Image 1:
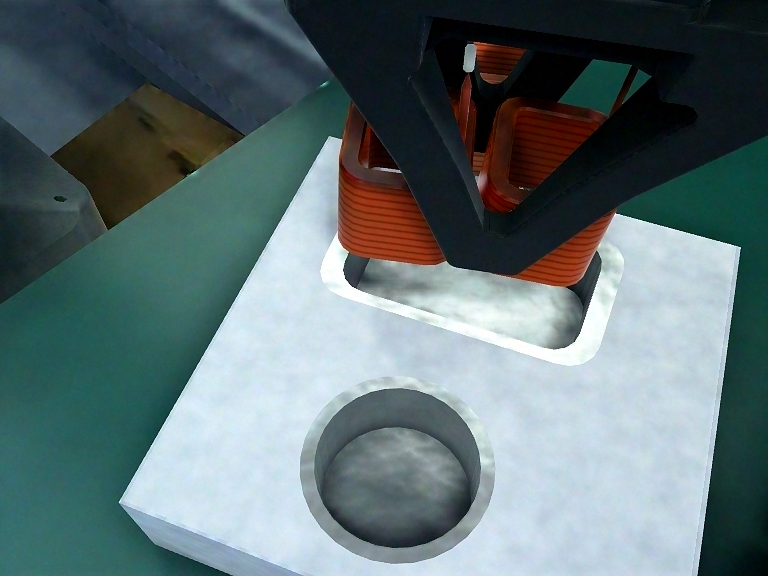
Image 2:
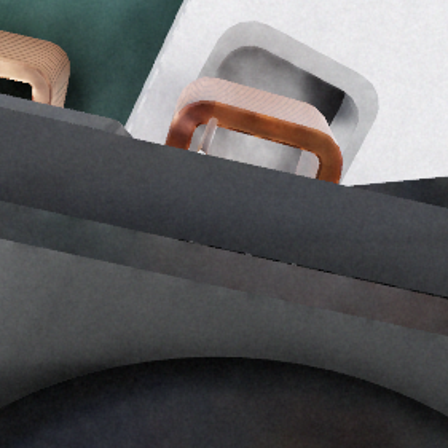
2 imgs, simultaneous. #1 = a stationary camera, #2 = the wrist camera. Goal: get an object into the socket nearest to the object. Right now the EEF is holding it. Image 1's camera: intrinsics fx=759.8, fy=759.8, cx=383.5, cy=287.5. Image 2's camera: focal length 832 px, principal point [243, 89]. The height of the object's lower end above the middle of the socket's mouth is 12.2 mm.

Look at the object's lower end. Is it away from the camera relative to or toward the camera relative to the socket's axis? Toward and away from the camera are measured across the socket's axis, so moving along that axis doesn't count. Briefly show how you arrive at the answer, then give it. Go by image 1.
Image 1: leading end at [465, 217], socket at [472, 263]
Image 2: leading end at [227, 216], socket at [243, 182]
Let g be the gap along the axis, d the offset away from image 1's camera, and s the offset to the right in image 1
s ≈ -3.1 mm
In image 1 it looks 9.4 mm out along the axis: 0.6 g + 0.8 d + 0.01 s = 9.4
In image 2 it looks -3.6 mm across the axis (right is positive): -0.94 d + 0.34 s = -3.6
Solving: g = 12.1 mm, d = 2.7 mm
=> away
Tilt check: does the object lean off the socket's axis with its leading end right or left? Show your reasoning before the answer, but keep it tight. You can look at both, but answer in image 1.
Leading end at [465, 217]
30 mm back along its center line: [491, 112]
If it were straight, that would be at [480, 113]
The difference has a component of 10.5 px right
At about 5.46 px/mm, that's 10.5 / 5.46 = 1.9 mm
Its back end leans asin(1.9 / 30) = 4° that way, so its leading end points left
=> left
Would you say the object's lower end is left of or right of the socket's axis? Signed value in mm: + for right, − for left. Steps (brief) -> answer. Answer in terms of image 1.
Leading end at [465, 217], socket at [472, 263]
Gap along the axis ≈ 12.2 mm
Pushed straight in, it lands at [460, 251]
Its miss has a component of 13.8 px left
Scale that way ≈ 4.39 px/mm
Offset = 13.8 / 4.39 = 3.1 mm
=> -3.1
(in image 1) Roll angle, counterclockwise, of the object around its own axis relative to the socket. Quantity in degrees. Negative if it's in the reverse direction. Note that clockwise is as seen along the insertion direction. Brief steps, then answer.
Across its leading end, its midline runs from [343, 199] to [588, 236]
Matched to the socket, that would run from [350, 180] to [585, 256]
So it's rolled about 13° counterclockwise
=> +13
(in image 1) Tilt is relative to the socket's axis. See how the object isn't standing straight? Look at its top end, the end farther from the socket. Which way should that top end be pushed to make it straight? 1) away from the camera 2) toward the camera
2
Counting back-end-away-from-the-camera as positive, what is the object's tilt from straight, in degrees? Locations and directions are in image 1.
2 degrees
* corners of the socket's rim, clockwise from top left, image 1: [382, 182], [606, 244], [577, 358], [333, 282]
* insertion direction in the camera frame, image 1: [0.00, 0.56, 0.83]
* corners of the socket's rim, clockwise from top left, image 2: [231, 34], [371, 99], [254, 316], [121, 261]
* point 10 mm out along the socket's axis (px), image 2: [244, 201]
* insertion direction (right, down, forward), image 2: [-0.03, -0.27, 0.96]
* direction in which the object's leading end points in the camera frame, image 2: [-0.02, -0.20, 0.98]
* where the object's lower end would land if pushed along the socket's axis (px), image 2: [227, 192]
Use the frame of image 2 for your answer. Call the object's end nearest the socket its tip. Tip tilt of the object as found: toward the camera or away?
As found, the tip is tilted 4° away from the camera.
